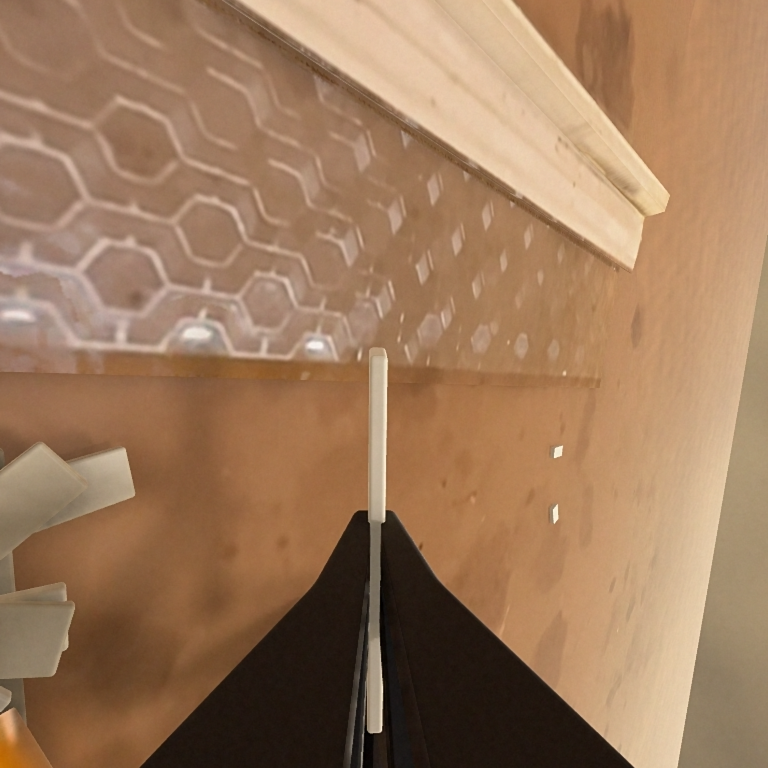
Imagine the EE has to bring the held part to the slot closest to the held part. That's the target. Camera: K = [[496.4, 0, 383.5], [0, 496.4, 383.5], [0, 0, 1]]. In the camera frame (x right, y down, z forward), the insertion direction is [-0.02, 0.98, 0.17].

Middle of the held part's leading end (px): [374, 712]
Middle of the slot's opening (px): [366, 751]
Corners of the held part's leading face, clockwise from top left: [366, 692], [380, 692], [382, 734], [366, 735]
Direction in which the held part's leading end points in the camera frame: [-0.01, 0.98, 0.22]
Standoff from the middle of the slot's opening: 8 mm
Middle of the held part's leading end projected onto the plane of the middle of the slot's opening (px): [373, 740]
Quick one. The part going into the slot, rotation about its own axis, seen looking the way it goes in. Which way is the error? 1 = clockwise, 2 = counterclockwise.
1
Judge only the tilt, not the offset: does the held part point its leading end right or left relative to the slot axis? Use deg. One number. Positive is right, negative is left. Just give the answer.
0
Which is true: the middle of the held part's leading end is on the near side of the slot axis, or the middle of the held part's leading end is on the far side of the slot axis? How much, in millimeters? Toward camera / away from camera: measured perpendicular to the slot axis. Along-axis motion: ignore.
Far side, 3 mm
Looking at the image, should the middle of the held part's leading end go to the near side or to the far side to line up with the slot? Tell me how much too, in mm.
Near side, 3 mm
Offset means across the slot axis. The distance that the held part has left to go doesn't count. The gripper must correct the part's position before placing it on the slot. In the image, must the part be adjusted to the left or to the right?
To the left
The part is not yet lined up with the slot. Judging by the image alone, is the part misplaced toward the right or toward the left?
Toward the right
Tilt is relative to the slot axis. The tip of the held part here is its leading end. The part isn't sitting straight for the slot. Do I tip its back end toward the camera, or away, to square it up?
Away
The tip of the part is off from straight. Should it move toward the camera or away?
toward
